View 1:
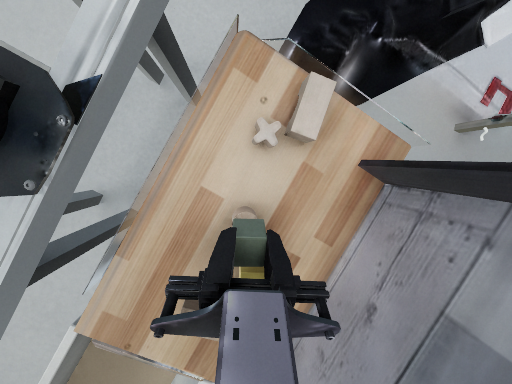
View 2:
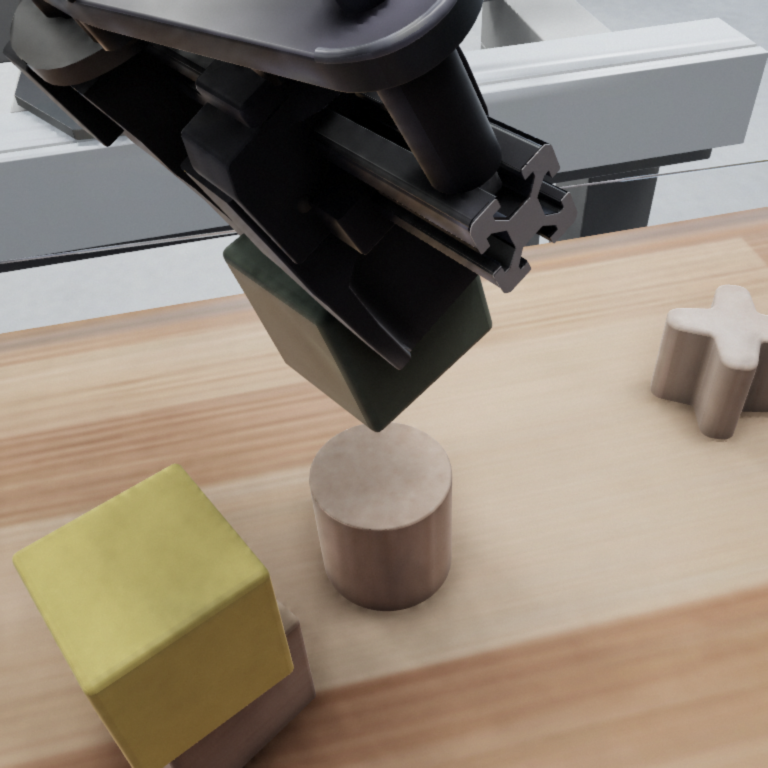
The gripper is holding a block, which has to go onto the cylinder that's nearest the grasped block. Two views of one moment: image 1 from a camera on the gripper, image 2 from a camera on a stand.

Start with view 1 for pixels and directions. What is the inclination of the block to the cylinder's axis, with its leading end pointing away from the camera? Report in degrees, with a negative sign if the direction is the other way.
-15.2
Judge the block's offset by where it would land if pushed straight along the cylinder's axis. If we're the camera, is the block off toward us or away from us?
toward us
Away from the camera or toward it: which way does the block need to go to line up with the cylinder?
away
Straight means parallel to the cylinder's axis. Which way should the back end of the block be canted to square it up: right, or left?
It should be canted right.
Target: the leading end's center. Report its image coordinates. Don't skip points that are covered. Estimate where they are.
(248, 232)
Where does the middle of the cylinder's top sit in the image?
(245, 225)
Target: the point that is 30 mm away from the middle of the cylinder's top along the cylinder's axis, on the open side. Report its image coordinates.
(247, 235)
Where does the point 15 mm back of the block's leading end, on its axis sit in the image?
(248, 242)
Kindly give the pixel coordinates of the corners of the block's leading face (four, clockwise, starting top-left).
(233, 217), (264, 218), (261, 245), (232, 244)
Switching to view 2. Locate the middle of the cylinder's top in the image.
(380, 472)
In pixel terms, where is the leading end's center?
(386, 344)
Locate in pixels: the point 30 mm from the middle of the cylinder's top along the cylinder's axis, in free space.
(371, 359)
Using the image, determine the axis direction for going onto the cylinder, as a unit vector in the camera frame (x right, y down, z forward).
[0.05, 0.72, 0.69]
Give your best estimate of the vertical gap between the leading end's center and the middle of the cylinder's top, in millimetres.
31.7
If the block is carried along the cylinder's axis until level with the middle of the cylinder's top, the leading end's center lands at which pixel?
(393, 464)
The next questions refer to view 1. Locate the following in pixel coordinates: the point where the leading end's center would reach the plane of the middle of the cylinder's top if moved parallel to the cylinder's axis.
(246, 222)
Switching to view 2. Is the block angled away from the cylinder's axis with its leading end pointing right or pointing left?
right
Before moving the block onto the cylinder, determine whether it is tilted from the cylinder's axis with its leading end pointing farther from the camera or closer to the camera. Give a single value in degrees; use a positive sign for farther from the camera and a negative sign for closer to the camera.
8.0
